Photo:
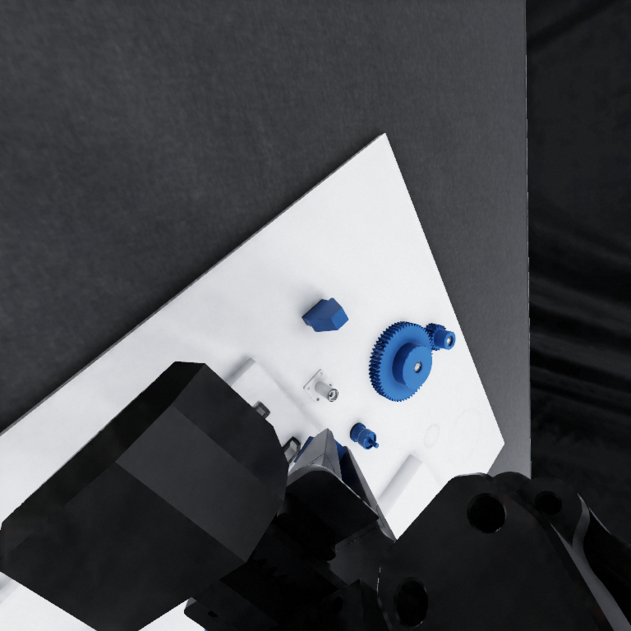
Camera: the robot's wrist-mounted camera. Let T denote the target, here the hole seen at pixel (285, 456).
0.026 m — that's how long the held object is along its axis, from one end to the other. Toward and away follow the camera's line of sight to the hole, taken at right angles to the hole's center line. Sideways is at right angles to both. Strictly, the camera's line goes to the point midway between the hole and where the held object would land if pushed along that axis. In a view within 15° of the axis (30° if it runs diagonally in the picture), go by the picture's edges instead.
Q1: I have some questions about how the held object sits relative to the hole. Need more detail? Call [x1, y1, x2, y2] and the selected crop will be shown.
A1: [270, 400, 380, 510]
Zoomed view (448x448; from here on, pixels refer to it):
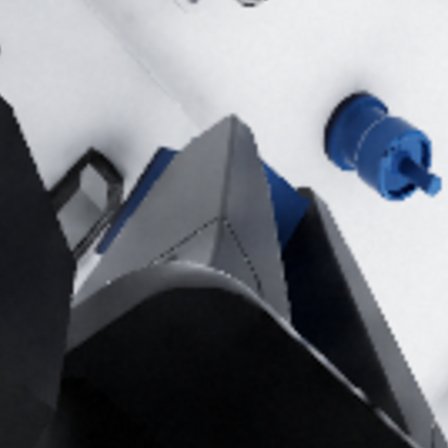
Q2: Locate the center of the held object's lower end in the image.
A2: (146, 214)
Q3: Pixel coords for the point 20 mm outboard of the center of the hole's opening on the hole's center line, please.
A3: (131, 307)
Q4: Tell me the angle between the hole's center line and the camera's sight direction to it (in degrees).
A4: 43.6°
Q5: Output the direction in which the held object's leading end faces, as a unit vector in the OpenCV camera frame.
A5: [-0.50, 0.22, 0.84]
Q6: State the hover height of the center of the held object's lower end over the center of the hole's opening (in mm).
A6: 8 mm
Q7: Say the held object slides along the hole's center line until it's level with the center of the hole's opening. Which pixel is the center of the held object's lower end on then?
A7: (120, 187)
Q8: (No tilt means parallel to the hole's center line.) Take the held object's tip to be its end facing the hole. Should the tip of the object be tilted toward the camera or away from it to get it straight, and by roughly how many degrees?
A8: Toward the camera, 18.7°
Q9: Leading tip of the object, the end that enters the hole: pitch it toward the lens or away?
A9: Toward the lens
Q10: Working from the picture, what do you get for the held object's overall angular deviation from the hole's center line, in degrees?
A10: 21.8°
